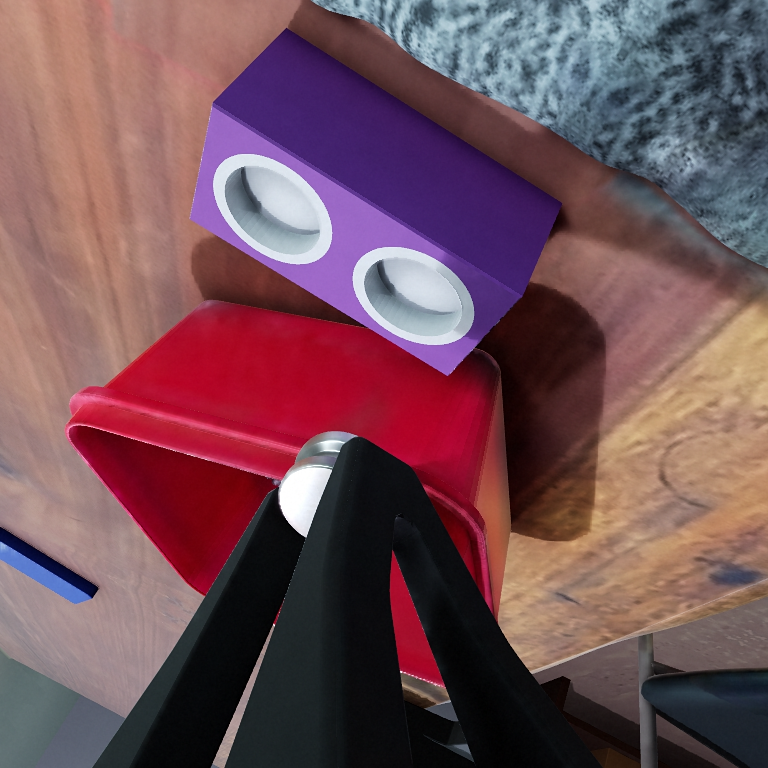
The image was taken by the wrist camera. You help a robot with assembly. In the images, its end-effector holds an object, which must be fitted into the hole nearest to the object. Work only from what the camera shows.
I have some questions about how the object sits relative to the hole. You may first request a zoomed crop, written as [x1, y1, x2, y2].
[250, 190, 620, 560]
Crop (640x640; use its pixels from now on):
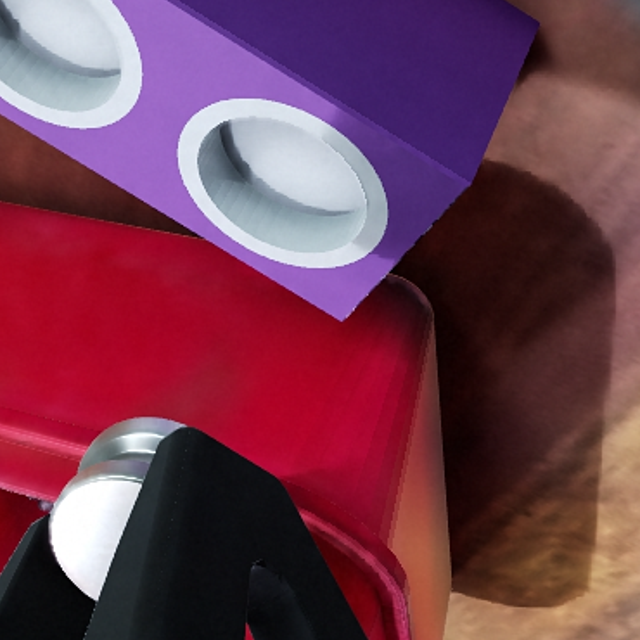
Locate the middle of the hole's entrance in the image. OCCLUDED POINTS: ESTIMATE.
(280, 188)
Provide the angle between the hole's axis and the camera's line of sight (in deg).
50
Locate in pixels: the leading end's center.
(162, 486)
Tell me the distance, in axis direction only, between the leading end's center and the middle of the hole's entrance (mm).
37.2
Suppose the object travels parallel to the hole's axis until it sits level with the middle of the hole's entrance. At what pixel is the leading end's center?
(295, 233)
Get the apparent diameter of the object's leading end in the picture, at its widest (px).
166
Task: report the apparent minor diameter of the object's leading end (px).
130
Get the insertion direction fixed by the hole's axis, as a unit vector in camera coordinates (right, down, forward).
[0.39, -0.74, 0.55]
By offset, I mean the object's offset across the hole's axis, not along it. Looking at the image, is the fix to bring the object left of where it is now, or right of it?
The fix is to bring it left.
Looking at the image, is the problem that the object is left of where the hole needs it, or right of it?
It's right of it.
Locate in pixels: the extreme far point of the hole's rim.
(254, 237)
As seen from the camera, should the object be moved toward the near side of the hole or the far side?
near
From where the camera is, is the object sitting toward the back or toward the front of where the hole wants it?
back
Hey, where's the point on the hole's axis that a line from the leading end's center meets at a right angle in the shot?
(139, 443)
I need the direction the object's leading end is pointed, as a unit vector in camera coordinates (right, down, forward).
[0.23, -0.46, 0.86]
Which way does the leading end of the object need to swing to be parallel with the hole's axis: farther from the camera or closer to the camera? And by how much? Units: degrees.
25° closer
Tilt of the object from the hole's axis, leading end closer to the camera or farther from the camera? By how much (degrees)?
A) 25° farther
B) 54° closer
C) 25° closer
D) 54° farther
A
